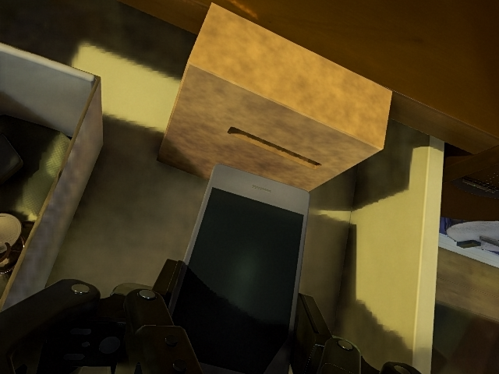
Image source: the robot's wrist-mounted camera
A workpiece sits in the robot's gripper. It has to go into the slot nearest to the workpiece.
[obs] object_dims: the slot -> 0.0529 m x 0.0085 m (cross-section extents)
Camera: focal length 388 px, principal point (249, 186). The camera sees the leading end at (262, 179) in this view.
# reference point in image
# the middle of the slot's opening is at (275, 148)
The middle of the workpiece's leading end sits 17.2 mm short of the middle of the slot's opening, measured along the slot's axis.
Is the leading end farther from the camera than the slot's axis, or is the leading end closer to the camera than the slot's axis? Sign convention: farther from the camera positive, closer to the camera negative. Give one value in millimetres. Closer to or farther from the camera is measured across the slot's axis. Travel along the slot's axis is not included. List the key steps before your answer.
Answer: Leading end at (262, 179), slot at (275, 148)
Gap along the axis ≈ 17.2 mm
Pushed straight in, it lands at (270, 151)
Its miss has a component of 3.7 px farther from the camera
Scale that way ≈ 0.88 px/mm
Offset = 3.7 / 0.88 = 4.2 mm
Answer: 4.2

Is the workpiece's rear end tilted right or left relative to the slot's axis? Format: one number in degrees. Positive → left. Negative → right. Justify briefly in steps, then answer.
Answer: Leading end at (262, 179)
50 mm back along its center line: (243, 267)
If it were straight, that would be at (236, 273)
The difference has a component of 5.4 px right
At about 2.18 px/mm, that's 5.4 / 2.18 = 2.5 mm
Its rear end leans asin(2.5 / 50) = 3° that way, so its leading end points left
Answer: -3

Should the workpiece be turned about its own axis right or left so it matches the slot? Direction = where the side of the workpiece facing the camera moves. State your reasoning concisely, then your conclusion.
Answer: Across its leading end, its midline runs from (216, 165) to (307, 194)
Matched to the slot, that would run from (218, 161) to (304, 197)
So it's rolled about 8° left
Answer: Right

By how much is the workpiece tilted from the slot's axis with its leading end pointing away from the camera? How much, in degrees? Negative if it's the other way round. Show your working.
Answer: If it were straight, the workpiece would be seen about 67° from end-on
It's seen about 53° from end-on
Its rear end leans 67 - 53 = 14° closer to the camera, so its leading end points farther from the camera
Answer: 14
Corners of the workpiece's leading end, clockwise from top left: (217, 160), (310, 190), (305, 198), (215, 169)
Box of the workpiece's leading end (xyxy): [215, 160, 310, 198]
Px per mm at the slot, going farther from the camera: 0.9
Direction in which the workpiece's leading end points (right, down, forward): [0.19, -0.79, 0.59]
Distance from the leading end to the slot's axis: 4.7 mm
